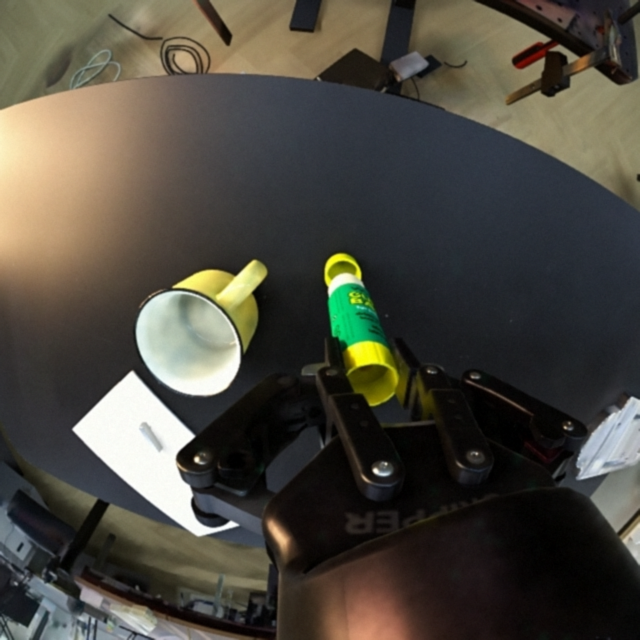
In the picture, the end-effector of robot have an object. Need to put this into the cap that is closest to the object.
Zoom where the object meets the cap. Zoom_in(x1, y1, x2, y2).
zoom_in(270, 190, 420, 340)
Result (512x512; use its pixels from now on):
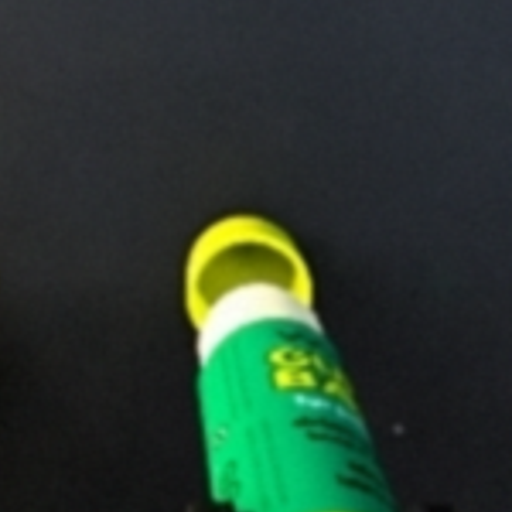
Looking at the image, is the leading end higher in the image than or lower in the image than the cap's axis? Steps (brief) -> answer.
Leading end at (258, 334), cap at (249, 295)
Gap along the axis ≈ 26.3 mm
Pushed straight in, it lands at (252, 305)
Its miss has a component of 10.6 px down in the image
Scale that way ≈ 3.91 px/mm
Offset = 10.6 / 3.91 = 2.7 mm
Final answer: Lower
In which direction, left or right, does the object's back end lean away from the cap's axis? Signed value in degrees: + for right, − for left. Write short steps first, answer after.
Leading end at (258, 334)
50 mm back along its center line: (287, 448)
If it were straight, that would be at (272, 407)
The difference has a component of 17.7 px right
At about 5.41 px/mm, that's 17.7 / 5.41 = 3.3 mm
Its back end leans asin(3.3 / 50) = 4° that way, so its leading end points left
Final answer: 4
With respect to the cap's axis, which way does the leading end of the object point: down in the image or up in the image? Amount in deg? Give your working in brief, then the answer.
Leading end at (258, 334)
50 mm back along its center line: (287, 448)
If it were straight, that would be at (272, 407)
The difference has a component of 42.5 px down in the image
At about 5.1 px/mm, that's 42.5 / 5.1 = 8.3 mm
Its back end leans asin(8.3 / 50) = 10° that way, so its leading end points up in the image
Final answer: 10° up
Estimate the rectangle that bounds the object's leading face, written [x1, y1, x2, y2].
[203, 283, 312, 382]
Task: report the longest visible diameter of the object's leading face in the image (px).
110
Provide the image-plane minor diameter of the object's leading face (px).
98
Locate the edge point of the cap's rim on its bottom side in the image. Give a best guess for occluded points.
(248, 348)
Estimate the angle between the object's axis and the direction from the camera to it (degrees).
26
